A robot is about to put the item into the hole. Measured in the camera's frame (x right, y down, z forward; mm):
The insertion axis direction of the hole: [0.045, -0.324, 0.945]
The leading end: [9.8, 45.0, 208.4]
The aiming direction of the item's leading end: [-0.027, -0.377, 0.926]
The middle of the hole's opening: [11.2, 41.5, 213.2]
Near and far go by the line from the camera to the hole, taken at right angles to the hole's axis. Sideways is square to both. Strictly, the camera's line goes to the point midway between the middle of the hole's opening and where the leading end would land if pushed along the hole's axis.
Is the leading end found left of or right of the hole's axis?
left
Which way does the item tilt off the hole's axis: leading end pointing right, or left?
left
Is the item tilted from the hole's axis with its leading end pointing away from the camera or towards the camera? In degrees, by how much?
3° towards
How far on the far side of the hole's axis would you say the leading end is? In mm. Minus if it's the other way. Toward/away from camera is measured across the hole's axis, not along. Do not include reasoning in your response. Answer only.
1.7
